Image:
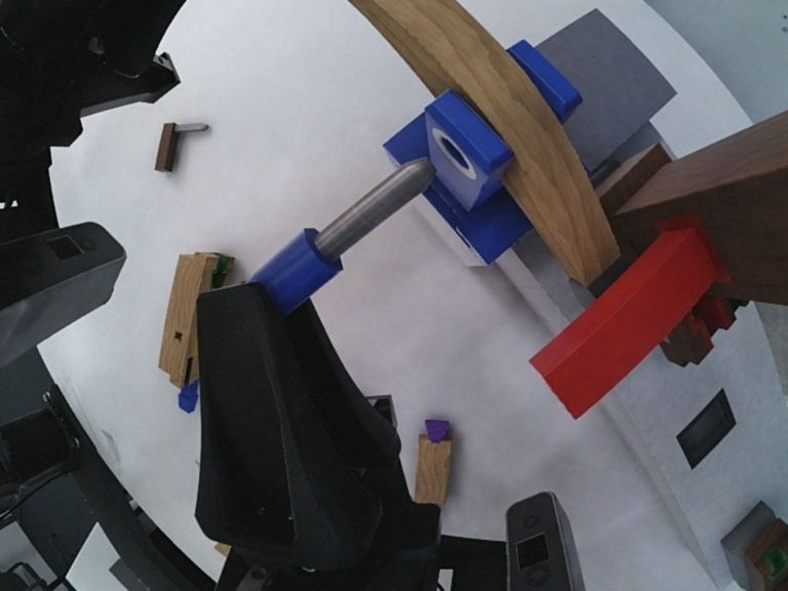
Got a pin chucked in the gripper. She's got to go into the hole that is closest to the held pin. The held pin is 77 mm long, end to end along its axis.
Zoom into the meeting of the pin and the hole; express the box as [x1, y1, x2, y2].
[350, 110, 520, 280]
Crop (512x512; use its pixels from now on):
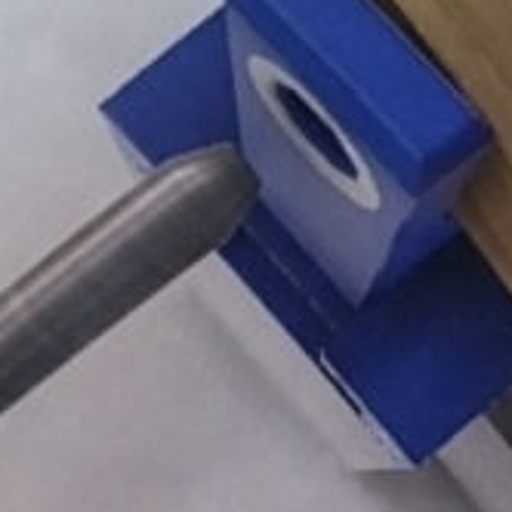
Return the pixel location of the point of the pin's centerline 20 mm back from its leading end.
(51, 313)
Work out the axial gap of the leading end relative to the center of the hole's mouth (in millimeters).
5.0 mm
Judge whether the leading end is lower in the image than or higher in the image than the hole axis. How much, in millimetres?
Higher, 1.4 mm
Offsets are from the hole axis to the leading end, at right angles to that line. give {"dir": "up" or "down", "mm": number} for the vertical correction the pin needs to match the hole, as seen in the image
{"dir": "down", "mm": 1.4}
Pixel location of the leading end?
(247, 162)
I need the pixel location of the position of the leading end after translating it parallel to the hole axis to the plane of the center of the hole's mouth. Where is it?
(295, 124)
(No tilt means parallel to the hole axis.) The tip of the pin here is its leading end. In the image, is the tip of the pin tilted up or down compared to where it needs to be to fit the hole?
down
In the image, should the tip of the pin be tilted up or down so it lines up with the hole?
up
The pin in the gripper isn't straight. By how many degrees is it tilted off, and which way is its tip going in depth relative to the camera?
7.2°, tip toward the camera
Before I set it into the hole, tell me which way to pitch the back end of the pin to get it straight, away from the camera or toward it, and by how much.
Toward the camera by 7.2°
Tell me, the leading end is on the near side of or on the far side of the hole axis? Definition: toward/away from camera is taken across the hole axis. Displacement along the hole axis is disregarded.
Far side
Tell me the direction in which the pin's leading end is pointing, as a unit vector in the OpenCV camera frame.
[0.78, -0.56, -0.28]
